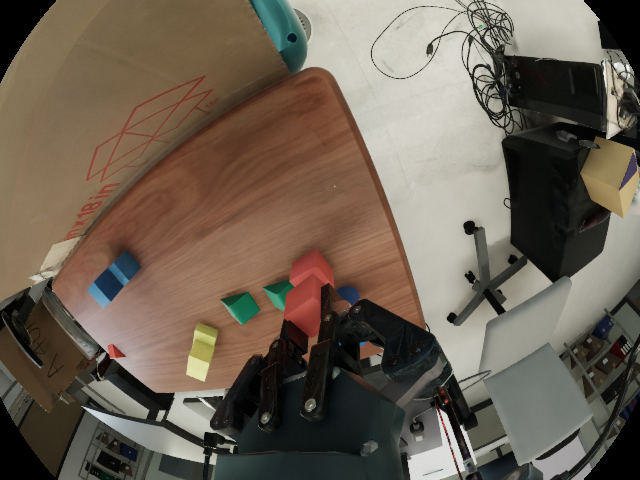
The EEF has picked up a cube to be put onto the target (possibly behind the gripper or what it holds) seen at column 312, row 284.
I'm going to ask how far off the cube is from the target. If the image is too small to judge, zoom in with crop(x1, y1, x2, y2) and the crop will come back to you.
crop(230, 220, 360, 350)
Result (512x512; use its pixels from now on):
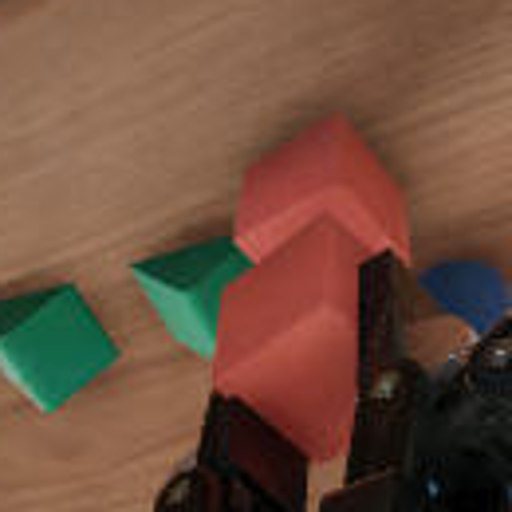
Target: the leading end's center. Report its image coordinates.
[322, 293]
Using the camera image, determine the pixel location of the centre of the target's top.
[323, 255]
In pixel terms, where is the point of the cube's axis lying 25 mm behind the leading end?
[326, 375]
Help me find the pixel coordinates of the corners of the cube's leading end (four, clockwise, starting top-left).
[220, 288], [326, 206], [424, 296], [319, 369]
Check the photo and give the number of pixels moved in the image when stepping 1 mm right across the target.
4.5
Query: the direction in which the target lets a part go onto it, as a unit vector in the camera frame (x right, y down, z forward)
[-0.02, -0.46, 0.89]
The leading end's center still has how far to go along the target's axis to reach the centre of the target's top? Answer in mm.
22.3 mm
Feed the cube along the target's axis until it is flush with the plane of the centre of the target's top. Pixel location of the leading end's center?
[323, 227]
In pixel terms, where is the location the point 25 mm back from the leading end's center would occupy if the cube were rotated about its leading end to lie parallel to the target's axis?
[321, 381]
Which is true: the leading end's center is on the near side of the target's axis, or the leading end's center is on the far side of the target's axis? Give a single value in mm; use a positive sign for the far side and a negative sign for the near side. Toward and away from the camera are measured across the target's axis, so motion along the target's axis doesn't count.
-7.9
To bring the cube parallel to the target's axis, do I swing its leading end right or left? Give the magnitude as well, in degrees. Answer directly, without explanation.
Right, 2°
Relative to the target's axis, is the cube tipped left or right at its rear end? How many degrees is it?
Right, 2°
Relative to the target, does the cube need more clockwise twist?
Yes.
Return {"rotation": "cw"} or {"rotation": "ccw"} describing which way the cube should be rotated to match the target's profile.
{"rotation": "cw"}
